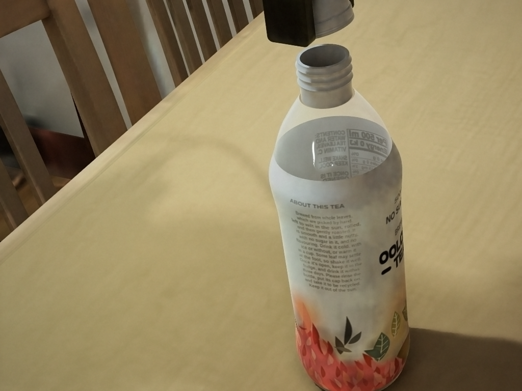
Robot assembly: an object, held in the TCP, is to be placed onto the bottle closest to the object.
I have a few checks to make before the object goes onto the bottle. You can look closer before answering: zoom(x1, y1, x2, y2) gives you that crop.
zoom(260, 0, 370, 110)
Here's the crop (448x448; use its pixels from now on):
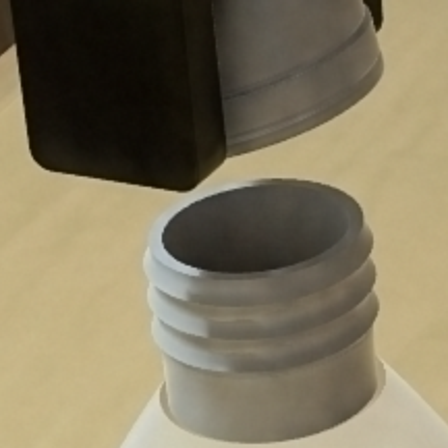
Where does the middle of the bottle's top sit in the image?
x=255, y=227
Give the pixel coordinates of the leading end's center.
x=243, y=106
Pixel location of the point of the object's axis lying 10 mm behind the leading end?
x=219, y=23
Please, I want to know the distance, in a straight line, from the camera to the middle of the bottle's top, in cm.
40.5 cm
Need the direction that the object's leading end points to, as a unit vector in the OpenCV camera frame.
[0.29, 0.84, 0.46]
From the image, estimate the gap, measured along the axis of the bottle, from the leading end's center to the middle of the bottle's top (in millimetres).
15.2 mm
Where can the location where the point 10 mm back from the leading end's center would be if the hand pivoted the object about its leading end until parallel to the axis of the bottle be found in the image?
x=234, y=23
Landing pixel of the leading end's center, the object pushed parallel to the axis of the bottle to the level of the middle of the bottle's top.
x=256, y=228
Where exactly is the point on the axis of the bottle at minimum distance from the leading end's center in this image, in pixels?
x=242, y=106
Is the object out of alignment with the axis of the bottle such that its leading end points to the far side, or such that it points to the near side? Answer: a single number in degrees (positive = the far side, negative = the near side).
-6
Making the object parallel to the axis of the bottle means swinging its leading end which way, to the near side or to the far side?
Far side
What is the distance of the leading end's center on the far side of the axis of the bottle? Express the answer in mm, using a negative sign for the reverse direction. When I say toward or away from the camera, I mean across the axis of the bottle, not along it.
-0.1
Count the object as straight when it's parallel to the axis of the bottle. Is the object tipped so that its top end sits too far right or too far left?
left
